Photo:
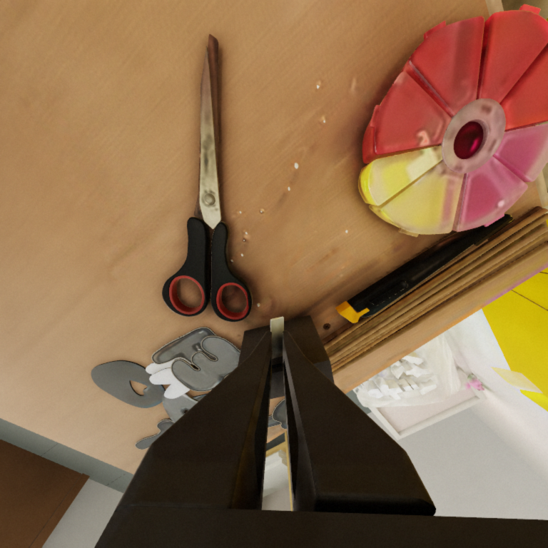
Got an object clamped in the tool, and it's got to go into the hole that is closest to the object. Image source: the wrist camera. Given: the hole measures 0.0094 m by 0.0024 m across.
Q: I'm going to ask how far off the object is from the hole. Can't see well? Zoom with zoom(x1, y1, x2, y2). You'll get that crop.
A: zoom(220, 290, 320, 390)
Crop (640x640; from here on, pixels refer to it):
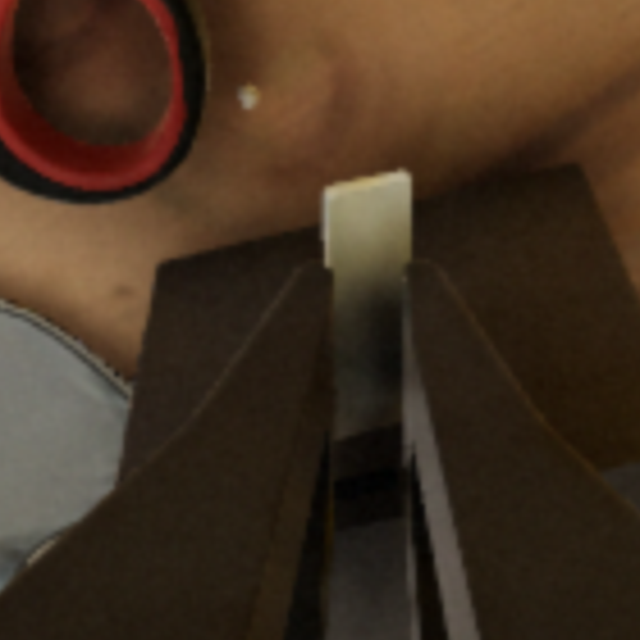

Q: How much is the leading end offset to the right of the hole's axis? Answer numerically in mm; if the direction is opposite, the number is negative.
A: 3.6

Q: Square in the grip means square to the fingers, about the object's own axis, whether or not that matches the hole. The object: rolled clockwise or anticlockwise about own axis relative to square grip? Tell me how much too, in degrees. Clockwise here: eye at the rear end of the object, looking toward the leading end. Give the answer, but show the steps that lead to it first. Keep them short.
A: Across its leading end, its midline runs from [329, 435] to [409, 416]
Square in the fingers, that would run from [327, 425] to [411, 426]
So it's rolled about 17° anticlockwise
Final answer: Anticlockwise, 17°

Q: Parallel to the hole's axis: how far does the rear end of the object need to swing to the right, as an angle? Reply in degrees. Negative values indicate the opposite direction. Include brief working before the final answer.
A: Leading end at [369, 425]
20 mm back along its center line: [366, 267]
If it were straight, that would be at [318, 270]
The difference has a component of 46.2 px to the right
At about 10.52 px/mm, that's 46.2 / 10.52 = 4.4 mm
Its rear end leans asin(4.4 / 20) = 13° that way, so its leading end points to the left
Final answer: -13

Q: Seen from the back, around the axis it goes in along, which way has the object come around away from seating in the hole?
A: Counterclockwise

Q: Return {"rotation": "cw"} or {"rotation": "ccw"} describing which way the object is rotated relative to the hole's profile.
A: {"rotation": "ccw"}

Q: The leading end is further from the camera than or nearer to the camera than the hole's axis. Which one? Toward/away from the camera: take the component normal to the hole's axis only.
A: Further

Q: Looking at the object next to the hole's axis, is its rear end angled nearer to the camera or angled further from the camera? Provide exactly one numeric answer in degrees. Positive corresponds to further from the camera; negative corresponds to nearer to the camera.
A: -4

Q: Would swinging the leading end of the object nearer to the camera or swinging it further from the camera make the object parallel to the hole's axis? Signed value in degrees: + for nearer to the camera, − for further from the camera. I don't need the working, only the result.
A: 4
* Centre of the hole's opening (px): [351, 487]
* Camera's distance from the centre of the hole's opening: 12.2 cm
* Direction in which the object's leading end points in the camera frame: [0.02, 0.93, 0.35]
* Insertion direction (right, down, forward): [0.25, 0.91, 0.33]
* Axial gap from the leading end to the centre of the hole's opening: 2.6 mm
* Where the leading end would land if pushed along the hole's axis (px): [375, 444]
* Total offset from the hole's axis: 5.2 mm
